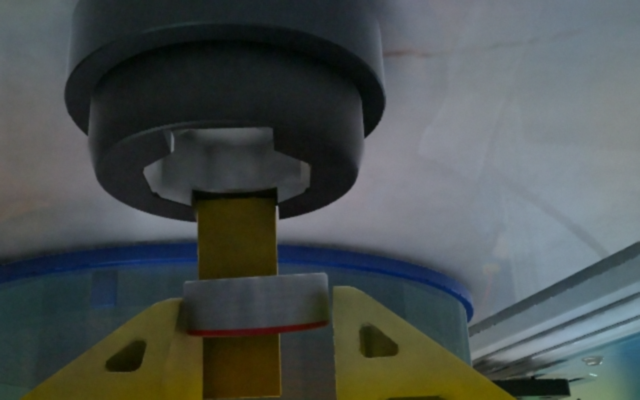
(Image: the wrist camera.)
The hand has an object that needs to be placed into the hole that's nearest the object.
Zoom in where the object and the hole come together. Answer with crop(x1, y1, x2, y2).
crop(60, 0, 400, 340)
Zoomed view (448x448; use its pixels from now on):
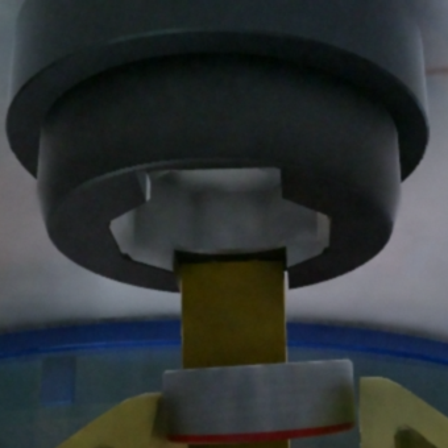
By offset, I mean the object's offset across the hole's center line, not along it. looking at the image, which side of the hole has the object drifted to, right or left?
right
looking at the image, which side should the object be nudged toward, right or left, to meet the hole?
left
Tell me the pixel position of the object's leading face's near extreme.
x=261, y=365
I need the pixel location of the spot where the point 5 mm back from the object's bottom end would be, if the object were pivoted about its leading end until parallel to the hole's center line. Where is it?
x=258, y=407
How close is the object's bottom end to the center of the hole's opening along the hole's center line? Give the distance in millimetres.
15.7 mm
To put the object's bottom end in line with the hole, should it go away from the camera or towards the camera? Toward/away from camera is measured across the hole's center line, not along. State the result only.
towards
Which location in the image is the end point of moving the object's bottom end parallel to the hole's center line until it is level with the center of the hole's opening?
x=256, y=241
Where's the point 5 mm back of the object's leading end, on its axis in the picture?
x=260, y=408
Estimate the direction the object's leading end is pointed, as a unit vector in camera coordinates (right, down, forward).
[-0.06, -0.99, 0.09]
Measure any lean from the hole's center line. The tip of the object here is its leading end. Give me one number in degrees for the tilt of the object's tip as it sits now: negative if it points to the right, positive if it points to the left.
+3°
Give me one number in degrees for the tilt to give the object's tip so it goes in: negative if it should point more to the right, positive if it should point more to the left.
-3°
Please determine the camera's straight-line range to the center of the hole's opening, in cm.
11.8 cm
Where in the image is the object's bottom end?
x=257, y=364
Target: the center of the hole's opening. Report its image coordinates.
x=221, y=232
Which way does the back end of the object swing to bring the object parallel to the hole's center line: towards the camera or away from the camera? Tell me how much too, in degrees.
towards, 16°
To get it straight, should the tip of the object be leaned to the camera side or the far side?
Lean it 16° to the far side.
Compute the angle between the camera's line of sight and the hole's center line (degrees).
67°
